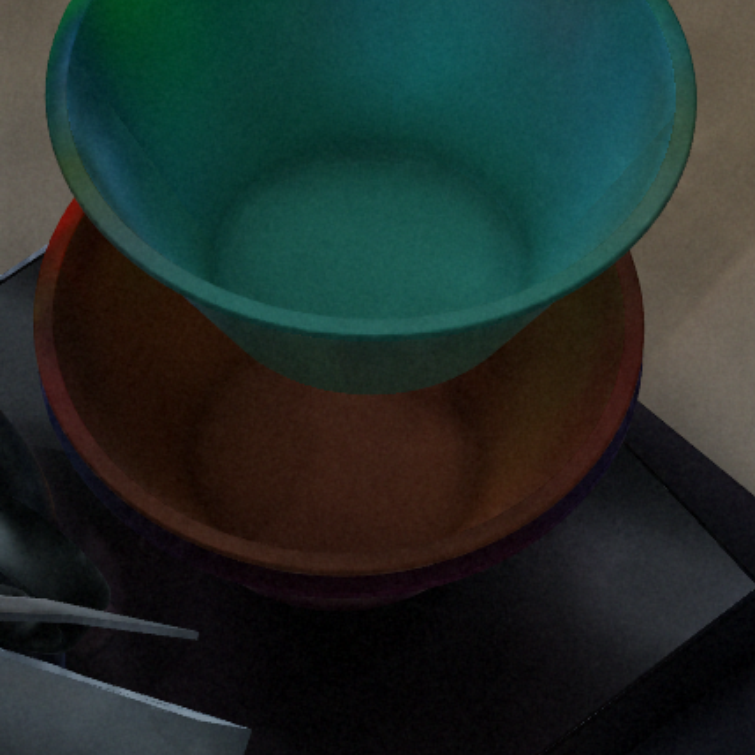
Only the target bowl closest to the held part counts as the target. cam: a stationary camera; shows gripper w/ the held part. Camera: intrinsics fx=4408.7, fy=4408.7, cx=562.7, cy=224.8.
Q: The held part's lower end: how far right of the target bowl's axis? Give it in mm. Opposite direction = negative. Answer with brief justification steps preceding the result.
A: Bottom at (369, 273), target bowl at (340, 313)
Gap along the axis ≈ 14.2 mm
Pushed straight in, it lands at (367, 316)
Its miss has a component of 27.5 px right
Scale that way ≈ 5.07 px/mm
Offset = 27.5 / 5.07 = 5.4 mm
So: 5.4

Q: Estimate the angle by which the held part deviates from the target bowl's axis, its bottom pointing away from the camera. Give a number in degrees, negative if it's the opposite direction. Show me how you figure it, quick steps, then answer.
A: Bottom at (369, 273)
50 mm back along its center line: (372, 101)
If it were straight, that would be at (375, 113)
The difference has a component of 12.7 px farther from the camera
At about 4.2 px/mm, that's 12.7 / 4.2 = 3.0 mm
Its upper end leans asin(3.0 / 50) = 3° that way, so its bottom points closer to the camera
So: -3

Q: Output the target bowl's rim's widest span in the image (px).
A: 567 px

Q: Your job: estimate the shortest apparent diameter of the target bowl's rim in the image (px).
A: 454 px

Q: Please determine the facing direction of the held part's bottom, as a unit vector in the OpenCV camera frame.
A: [-0.05, 0.65, 0.76]
